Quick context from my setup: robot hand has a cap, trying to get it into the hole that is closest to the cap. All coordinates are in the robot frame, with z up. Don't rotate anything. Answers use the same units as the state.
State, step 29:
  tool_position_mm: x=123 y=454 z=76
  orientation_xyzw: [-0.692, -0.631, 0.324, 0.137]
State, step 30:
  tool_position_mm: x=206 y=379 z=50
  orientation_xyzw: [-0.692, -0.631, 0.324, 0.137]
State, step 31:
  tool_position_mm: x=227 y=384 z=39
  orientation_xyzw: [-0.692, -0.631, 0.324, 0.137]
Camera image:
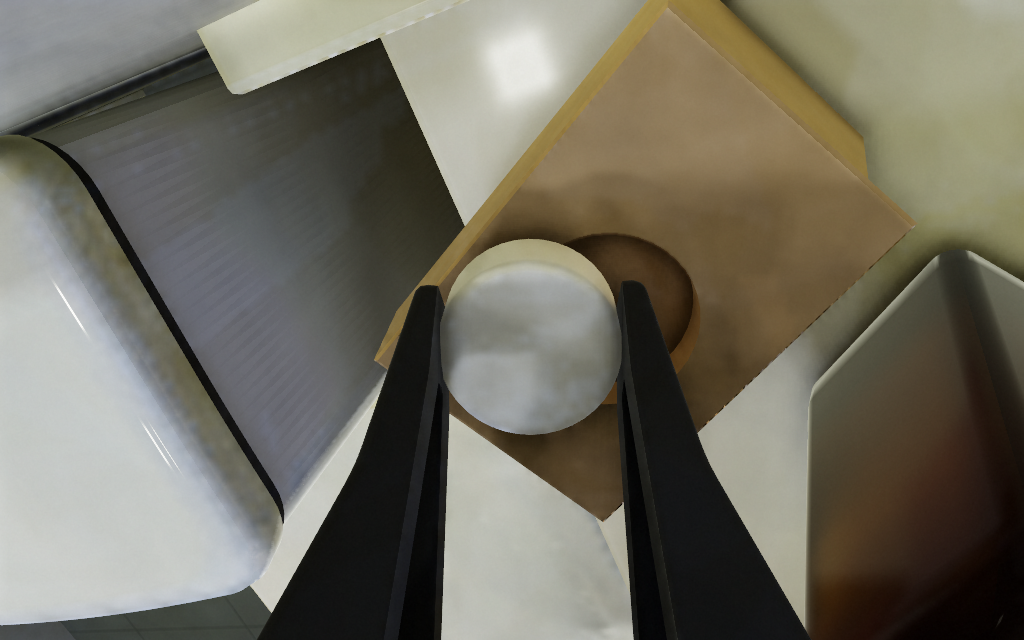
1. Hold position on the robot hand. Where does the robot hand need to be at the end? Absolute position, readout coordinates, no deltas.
x=227 y=384 z=39

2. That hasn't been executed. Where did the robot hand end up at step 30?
x=206 y=379 z=50

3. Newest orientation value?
[-0.692, -0.631, 0.324, 0.137]
